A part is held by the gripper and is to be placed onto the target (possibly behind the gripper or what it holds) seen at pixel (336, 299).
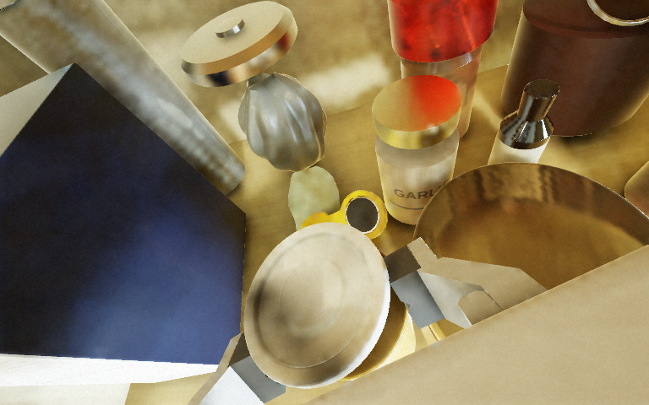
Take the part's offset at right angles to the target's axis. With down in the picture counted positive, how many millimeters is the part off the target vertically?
1 mm
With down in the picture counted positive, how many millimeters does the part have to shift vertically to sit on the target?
-1 mm
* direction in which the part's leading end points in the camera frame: [0.47, 0.58, 0.67]
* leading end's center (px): (314, 295)
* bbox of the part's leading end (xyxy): [252, 228, 390, 388]
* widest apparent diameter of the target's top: 143 px
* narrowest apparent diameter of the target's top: 131 px
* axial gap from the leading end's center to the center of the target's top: 14 mm
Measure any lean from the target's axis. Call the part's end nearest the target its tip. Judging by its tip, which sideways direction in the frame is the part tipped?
Right
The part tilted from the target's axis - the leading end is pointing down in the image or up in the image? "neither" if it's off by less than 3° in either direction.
down
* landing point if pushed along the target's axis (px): (327, 304)
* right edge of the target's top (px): (406, 294)
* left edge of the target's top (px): (274, 304)
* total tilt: 13°
